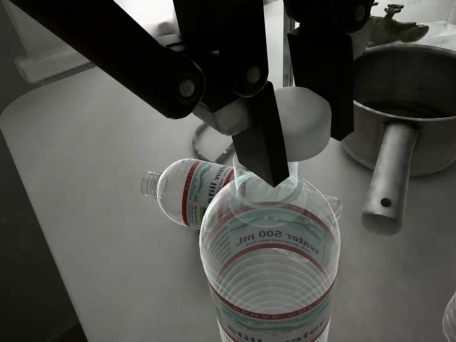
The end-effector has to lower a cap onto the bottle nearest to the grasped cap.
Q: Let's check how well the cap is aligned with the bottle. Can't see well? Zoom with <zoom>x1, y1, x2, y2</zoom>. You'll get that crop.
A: <zoom>190, 90, 380, 280</zoom>
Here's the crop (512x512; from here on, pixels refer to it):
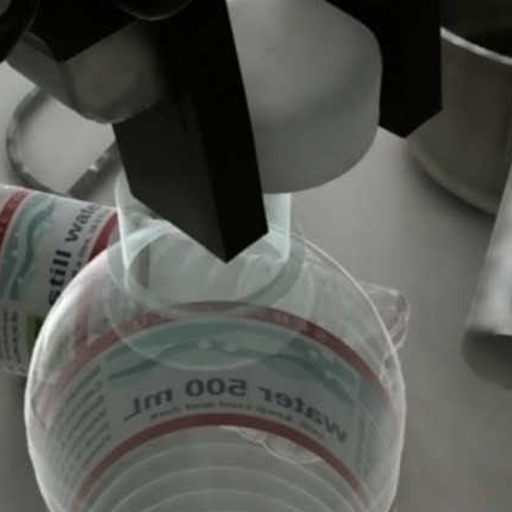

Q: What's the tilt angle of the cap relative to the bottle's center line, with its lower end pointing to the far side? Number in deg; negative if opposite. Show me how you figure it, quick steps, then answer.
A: If it were straight, the cap would be seen about 53° from end-on
It's seen about 45° from end-on
Its tail end leans 53 - 45 = 8° to the near side, so its lower end points to the far side
Final answer: 8

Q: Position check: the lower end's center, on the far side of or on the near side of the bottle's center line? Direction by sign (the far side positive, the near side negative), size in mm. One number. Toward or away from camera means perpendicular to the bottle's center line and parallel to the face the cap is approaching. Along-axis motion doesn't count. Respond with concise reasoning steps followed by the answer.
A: Lower end at (273, 116), bottle at (205, 243)
Gap along the axis ≈ 17.8 mm
Pushed straight on, it lands at (272, 214)
Its miss has a component of 27.9 px to the far side
Scale that way ≈ 4.68 px/mm
Offset = 27.9 / 4.68 = 6.0 mm
Final answer: 6.0
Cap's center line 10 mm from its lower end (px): (272, 61)
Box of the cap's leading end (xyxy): [171, 48, 378, 193]
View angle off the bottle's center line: 46°
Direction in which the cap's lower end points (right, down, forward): [0.13, 0.63, 0.76]
